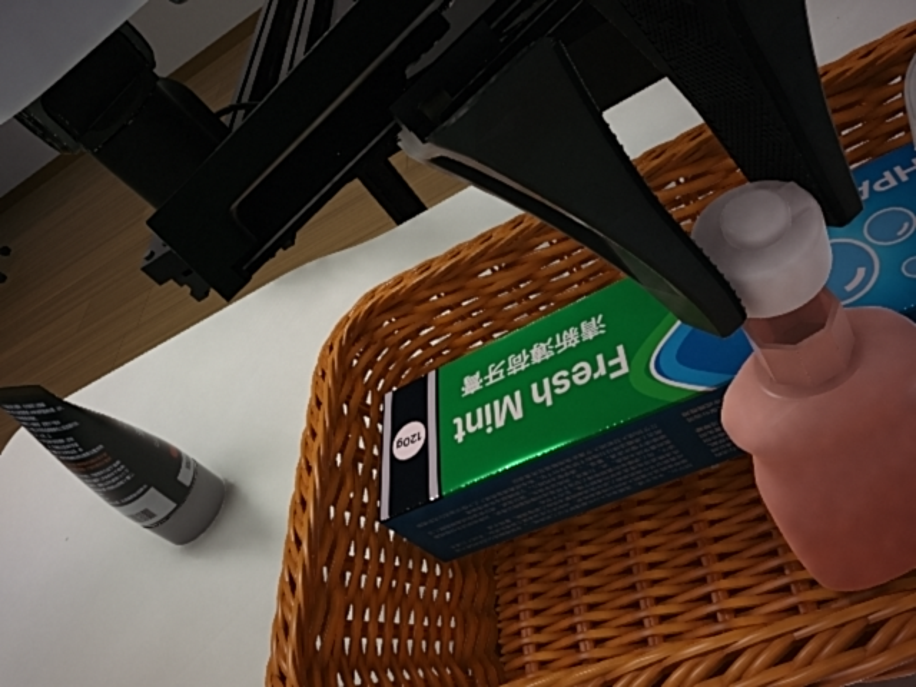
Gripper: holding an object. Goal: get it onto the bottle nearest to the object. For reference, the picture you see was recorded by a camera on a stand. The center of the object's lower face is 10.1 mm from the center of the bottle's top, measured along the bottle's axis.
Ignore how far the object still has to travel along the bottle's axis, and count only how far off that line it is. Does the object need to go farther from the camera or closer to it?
Closer to the camera, by 4.9 mm.
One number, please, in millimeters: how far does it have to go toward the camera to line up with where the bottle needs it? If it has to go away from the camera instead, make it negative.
+4.9 mm
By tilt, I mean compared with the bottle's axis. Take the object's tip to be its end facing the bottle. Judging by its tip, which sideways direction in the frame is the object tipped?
Left
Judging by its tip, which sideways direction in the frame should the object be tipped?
Right
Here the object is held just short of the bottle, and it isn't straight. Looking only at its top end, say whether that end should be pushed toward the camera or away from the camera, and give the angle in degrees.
Away from the camera, 8°
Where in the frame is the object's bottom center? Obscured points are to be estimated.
[767, 269]
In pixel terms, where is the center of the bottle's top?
[788, 314]
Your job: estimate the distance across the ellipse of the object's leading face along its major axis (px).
129
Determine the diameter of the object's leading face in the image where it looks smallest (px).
95
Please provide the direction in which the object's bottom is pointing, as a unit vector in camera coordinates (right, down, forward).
[0.48, 0.51, 0.71]
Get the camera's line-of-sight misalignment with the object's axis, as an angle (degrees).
38
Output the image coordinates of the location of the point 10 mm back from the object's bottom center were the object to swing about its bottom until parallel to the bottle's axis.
[752, 237]
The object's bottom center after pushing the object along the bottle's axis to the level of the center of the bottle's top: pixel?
[780, 299]
